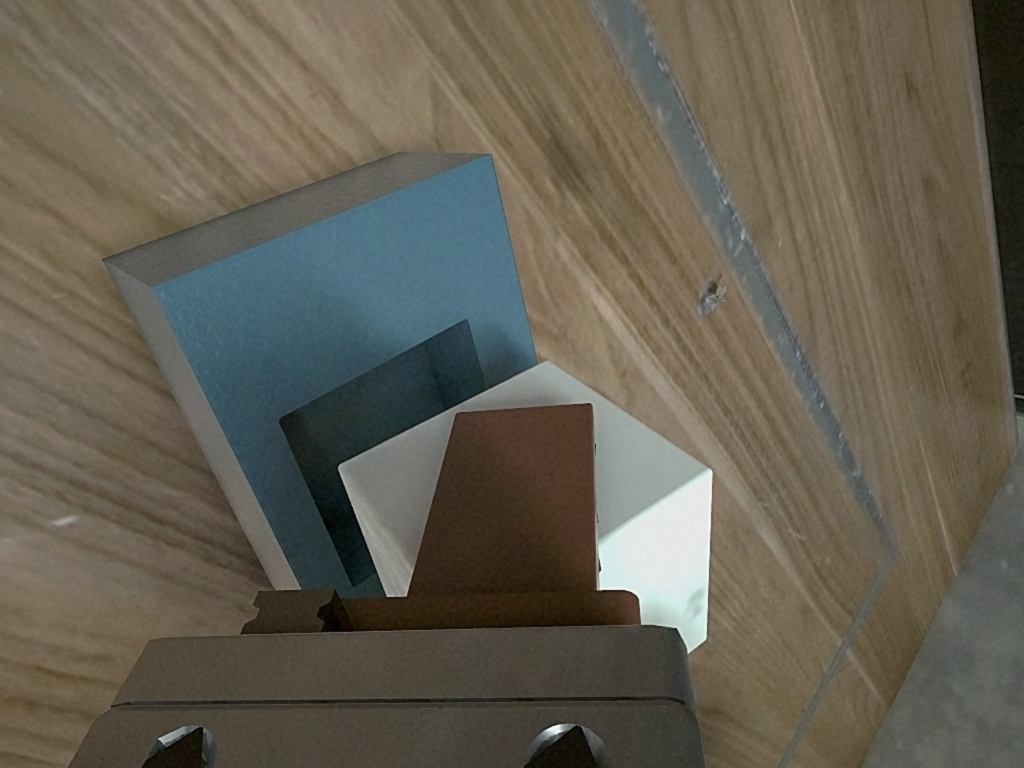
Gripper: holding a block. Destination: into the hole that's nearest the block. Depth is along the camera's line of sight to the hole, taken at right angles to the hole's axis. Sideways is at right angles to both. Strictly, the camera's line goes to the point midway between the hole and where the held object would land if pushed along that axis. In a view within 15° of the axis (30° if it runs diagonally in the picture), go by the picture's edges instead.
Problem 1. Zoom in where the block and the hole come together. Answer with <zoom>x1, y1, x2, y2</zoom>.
<zoom>100, 110, 690, 700</zoom>
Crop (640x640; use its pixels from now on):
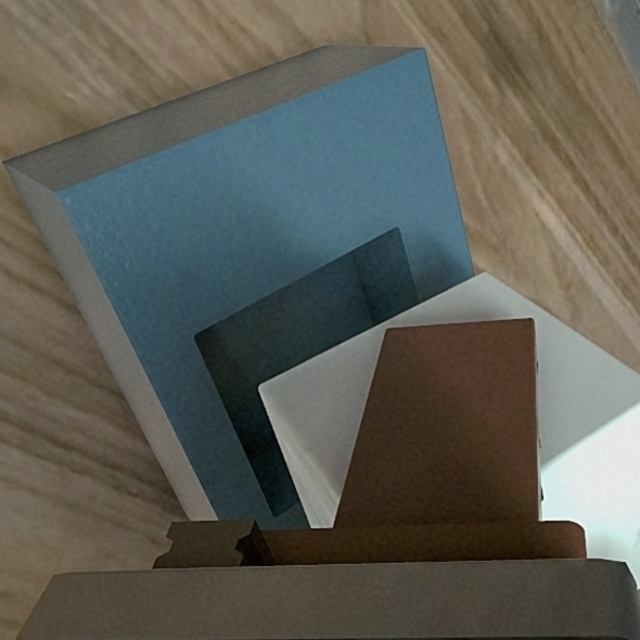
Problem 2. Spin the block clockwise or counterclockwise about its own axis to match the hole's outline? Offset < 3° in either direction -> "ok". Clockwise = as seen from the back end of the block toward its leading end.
ok
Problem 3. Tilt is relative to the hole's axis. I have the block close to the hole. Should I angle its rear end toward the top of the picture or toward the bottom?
Top
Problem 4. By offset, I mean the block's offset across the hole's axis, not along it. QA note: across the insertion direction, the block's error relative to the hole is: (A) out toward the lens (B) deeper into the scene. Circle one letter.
A
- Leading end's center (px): (400, 414)
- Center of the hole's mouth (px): (336, 371)
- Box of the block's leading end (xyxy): [255, 268, 507, 553]
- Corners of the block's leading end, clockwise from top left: (255, 384), (485, 268), (507, 437), (320, 553)
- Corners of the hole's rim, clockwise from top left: (192, 335), (398, 225), (444, 398), (274, 519)
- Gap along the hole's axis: 30 mm
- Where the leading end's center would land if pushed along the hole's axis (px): (329, 371)
